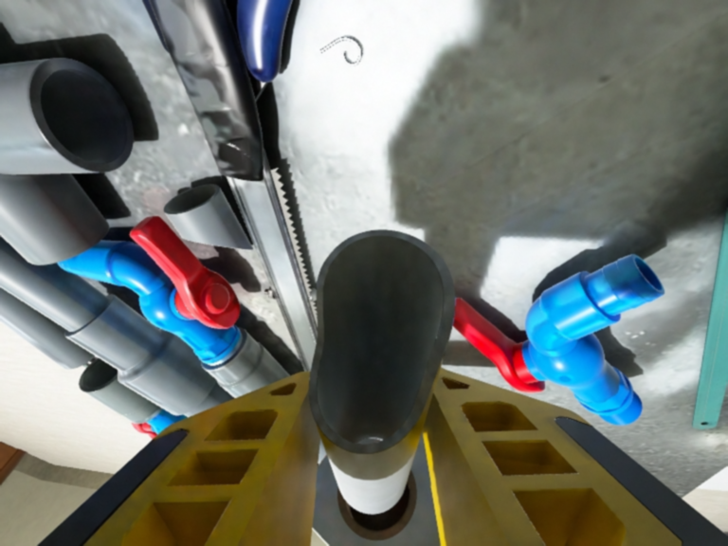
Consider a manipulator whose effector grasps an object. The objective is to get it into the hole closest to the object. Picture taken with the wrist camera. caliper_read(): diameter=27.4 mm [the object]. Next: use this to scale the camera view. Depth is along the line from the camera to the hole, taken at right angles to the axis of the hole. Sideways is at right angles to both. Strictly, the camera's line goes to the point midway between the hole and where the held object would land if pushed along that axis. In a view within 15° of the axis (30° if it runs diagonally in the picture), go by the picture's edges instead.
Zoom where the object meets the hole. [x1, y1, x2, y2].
[180, 236, 490, 546]
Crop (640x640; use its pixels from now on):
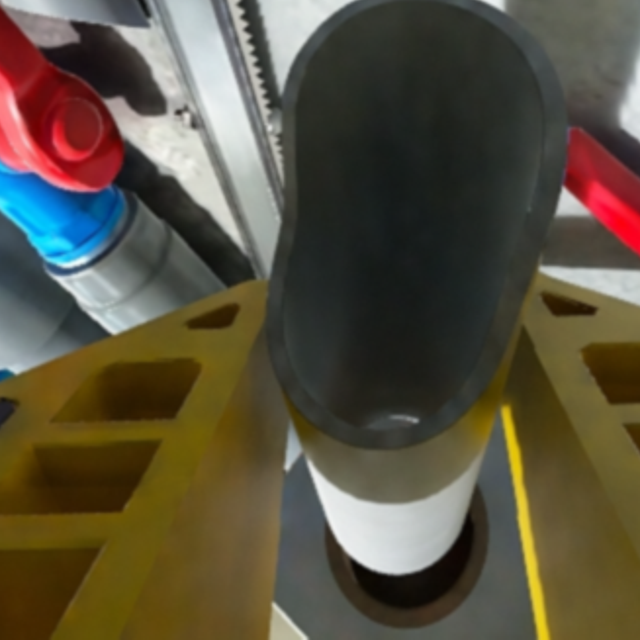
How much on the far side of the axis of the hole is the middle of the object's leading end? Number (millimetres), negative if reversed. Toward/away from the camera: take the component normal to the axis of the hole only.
0.6
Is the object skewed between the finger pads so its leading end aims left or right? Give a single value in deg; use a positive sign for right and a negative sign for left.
-0.8
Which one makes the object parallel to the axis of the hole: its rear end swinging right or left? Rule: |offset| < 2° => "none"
left
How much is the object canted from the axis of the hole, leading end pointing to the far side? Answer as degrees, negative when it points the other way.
6.5
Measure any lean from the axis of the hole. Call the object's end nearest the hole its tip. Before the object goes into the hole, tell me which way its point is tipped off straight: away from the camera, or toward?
Away
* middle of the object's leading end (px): (395, 486)
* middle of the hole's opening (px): (405, 525)
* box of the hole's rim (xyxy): [339, 452, 473, 608]
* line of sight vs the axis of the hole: 15.8°
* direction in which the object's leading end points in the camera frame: [0.02, 0.69, 0.73]
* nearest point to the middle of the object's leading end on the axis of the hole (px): (392, 491)
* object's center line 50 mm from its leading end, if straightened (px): (351, 367)
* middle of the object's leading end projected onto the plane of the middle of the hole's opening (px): (408, 520)
